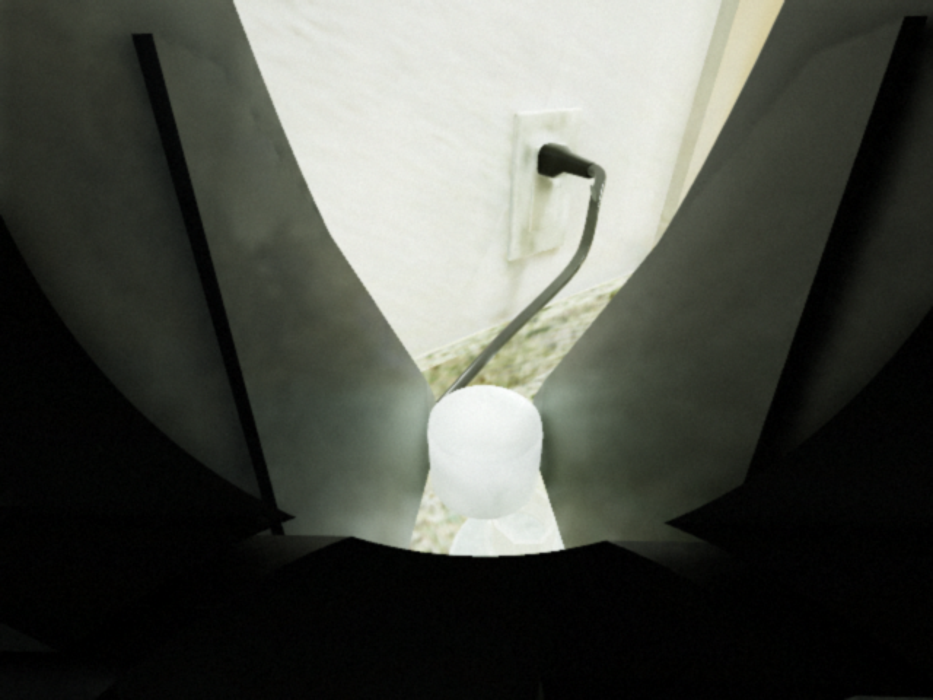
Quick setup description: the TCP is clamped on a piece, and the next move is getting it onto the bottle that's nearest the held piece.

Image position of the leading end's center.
[484, 471]
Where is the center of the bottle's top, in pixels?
[523, 512]
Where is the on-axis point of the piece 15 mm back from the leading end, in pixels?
[484, 430]
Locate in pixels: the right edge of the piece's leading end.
[538, 477]
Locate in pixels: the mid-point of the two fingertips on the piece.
[479, 413]
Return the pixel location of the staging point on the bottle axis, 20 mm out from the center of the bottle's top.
[528, 477]
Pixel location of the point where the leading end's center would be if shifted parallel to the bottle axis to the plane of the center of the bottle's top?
[483, 541]
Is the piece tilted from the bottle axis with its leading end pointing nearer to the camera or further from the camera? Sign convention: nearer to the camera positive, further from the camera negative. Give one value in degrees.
4
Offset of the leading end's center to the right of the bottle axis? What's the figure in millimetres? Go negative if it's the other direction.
-13
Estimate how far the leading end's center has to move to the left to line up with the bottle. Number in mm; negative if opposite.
-13
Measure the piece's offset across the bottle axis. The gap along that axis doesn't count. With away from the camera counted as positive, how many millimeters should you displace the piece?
12 mm
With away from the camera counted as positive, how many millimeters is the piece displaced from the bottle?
-12 mm
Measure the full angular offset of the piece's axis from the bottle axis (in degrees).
4°
